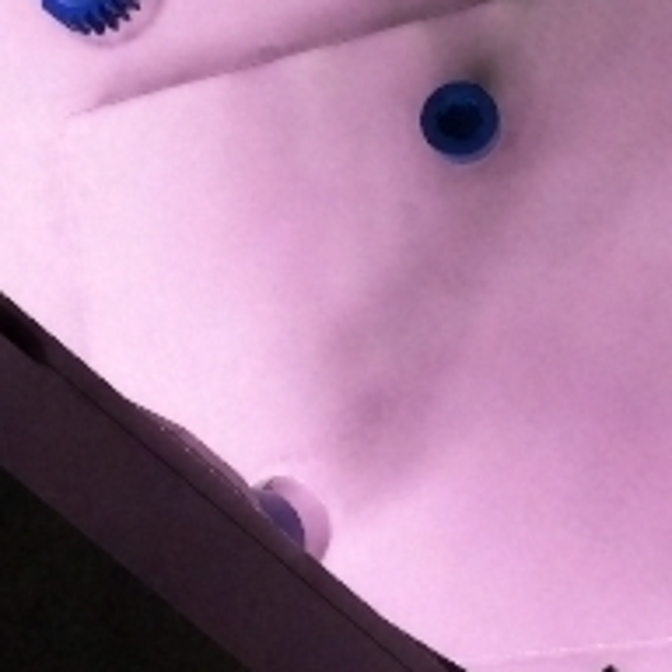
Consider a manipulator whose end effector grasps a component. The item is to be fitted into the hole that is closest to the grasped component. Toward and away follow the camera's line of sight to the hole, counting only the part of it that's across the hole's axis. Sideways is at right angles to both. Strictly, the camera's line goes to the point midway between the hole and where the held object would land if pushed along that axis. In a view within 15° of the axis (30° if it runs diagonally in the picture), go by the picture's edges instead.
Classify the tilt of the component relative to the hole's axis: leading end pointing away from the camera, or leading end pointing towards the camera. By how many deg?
Unclear from this view: probably between 32.0° towards and 2.0° away. I'd look again from closer, or from another side.

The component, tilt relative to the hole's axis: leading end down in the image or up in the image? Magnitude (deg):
Unclear from this view: somewhere between 5.0° up and 29.0° down. A closer look or another angle would help.

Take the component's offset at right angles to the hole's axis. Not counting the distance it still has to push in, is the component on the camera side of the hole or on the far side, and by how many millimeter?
On the camera side, 3.2 mm.

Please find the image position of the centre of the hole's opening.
[281, 526]

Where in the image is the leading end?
[258, 543]

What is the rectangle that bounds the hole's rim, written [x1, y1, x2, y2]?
[234, 476, 330, 578]

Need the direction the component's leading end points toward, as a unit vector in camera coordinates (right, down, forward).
[0.47, 0.29, 0.83]

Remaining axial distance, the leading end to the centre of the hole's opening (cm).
2.74 cm

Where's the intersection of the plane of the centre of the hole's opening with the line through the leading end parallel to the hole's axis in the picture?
[299, 520]

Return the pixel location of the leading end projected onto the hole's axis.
[238, 550]
